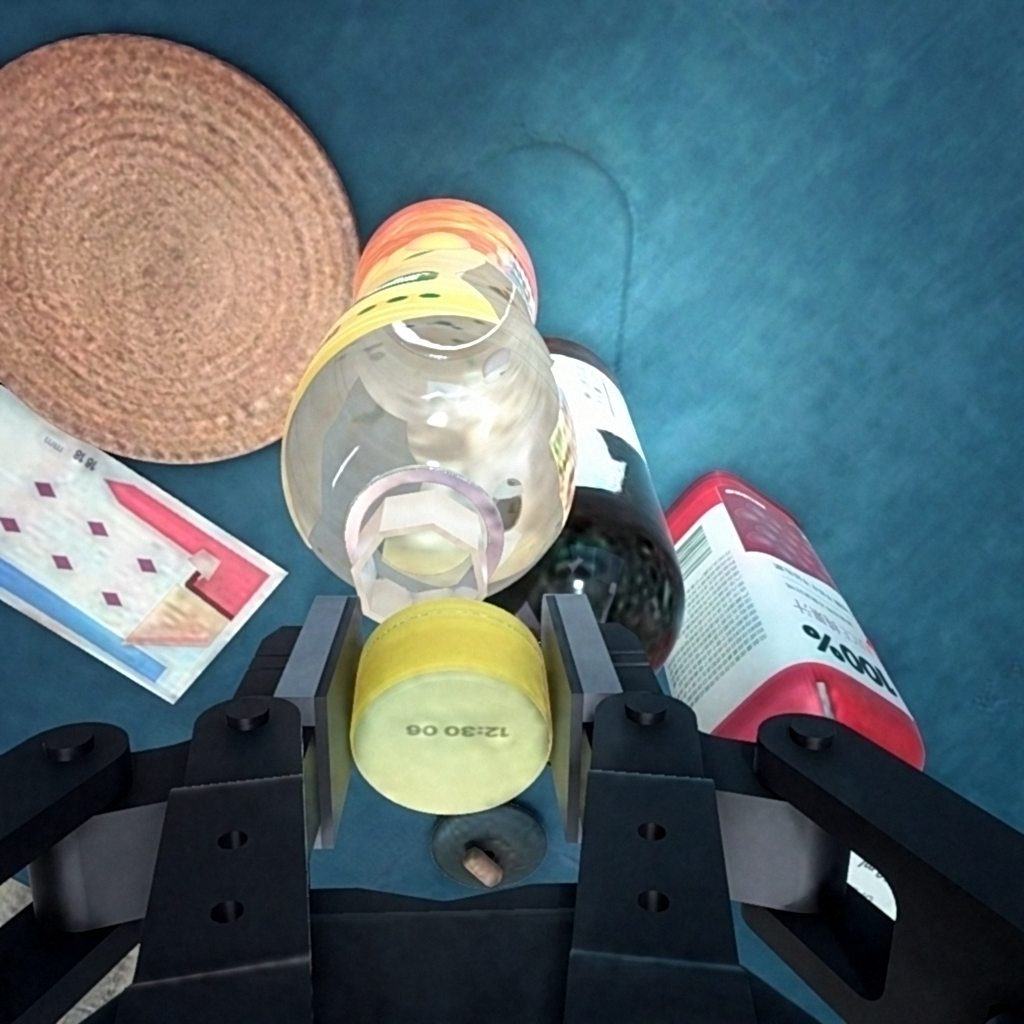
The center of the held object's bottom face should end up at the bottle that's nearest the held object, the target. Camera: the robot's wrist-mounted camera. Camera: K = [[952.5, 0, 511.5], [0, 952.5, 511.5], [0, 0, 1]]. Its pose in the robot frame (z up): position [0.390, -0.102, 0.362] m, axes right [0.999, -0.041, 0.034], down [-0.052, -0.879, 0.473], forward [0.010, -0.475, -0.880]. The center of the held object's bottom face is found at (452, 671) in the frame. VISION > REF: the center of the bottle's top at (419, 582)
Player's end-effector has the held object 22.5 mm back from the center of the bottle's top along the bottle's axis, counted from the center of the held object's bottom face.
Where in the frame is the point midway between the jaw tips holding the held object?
(452, 666)
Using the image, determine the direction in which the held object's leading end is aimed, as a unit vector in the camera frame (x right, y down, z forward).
[-0.05, -0.51, 0.86]
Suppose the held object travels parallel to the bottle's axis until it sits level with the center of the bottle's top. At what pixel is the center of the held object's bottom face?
(454, 595)
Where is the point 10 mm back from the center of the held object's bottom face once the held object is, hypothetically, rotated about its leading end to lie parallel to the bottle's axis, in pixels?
(450, 712)
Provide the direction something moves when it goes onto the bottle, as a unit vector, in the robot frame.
[0.00, 0.00, -1.00]
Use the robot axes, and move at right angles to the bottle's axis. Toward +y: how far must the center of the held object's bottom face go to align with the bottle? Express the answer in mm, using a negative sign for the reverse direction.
+3.3
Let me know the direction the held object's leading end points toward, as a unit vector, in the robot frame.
[-0.01, 0.05, -1.00]
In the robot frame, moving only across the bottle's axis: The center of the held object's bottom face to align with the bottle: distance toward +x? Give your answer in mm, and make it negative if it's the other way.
-6.2
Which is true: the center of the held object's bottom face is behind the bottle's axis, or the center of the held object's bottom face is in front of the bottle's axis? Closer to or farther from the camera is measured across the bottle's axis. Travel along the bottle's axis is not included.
Behind
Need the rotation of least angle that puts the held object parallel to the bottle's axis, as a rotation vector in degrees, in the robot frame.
[-3, -1, 0]
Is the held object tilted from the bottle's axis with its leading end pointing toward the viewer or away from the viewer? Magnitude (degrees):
2° toward
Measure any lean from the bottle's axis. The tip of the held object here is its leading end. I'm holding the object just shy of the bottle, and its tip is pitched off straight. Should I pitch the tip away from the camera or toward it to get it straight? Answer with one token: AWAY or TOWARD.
AWAY
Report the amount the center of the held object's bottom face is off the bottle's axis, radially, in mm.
7.0
